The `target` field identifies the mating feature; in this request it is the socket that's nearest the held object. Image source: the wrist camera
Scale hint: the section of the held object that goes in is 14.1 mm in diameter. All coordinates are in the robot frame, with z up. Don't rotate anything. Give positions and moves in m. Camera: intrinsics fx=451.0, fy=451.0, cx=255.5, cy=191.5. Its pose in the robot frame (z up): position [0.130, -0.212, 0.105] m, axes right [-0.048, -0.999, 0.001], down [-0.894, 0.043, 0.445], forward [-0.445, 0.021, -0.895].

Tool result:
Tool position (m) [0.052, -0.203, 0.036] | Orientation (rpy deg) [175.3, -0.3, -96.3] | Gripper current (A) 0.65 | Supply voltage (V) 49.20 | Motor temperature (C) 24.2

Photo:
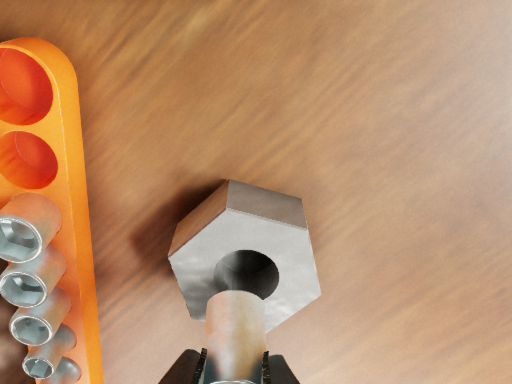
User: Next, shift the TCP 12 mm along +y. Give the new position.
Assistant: [0.052, -0.191, 0.036]

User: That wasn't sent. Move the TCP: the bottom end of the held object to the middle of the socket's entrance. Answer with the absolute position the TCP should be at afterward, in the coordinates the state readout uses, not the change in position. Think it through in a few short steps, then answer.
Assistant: Now at [0.052, -0.203, 0.036]
Move by [0.004, -0.003, -0.005]
x: 0.052 + 0.004 = 0.056
y: -0.203 - 0.003 = -0.206
z: 0.036 - 0.005 = 0.031
Final answer: [0.056, -0.206, 0.031]

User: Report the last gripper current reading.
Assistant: 0.65 A
